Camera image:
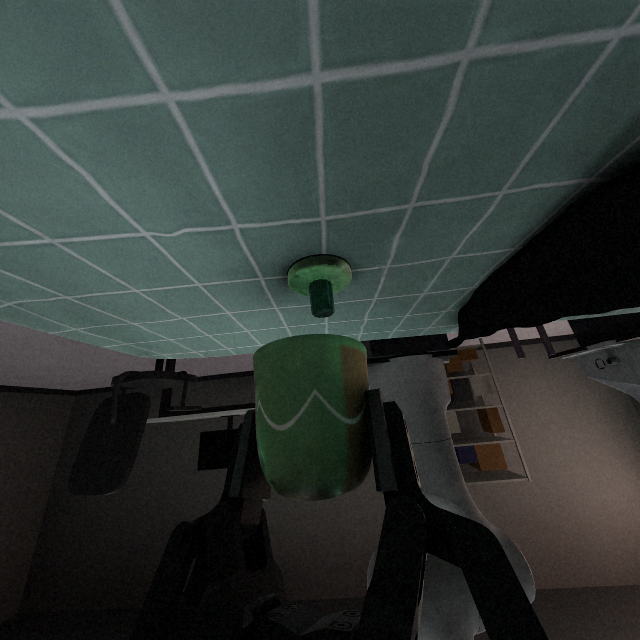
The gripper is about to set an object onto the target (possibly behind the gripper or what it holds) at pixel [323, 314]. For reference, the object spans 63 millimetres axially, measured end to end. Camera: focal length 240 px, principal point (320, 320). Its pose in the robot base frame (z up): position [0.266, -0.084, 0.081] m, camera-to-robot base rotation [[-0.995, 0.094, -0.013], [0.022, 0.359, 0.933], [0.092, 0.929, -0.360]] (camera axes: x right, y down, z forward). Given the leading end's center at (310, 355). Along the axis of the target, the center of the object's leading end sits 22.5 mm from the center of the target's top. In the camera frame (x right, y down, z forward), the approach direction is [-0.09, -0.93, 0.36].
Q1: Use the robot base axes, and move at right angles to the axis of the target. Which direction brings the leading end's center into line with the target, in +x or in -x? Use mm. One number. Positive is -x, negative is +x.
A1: 9.3

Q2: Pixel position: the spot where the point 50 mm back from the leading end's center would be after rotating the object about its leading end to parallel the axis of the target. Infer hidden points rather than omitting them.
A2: (318, 460)

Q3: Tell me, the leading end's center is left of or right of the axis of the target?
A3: left

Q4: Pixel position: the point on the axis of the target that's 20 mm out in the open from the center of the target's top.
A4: (326, 348)

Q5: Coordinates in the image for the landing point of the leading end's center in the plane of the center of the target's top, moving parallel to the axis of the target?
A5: (307, 317)

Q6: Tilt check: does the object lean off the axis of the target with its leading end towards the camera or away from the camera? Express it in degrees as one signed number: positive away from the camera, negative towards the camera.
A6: 6

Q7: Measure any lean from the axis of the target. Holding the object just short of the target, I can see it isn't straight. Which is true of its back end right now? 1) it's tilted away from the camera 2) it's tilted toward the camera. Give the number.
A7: 2

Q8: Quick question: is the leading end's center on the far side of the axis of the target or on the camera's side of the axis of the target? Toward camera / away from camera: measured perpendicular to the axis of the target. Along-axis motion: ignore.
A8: far side

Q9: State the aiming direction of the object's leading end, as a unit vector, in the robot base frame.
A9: [0.00, 0.10, -0.99]

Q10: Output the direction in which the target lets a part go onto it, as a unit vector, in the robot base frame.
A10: [0.00, 0.00, -1.00]
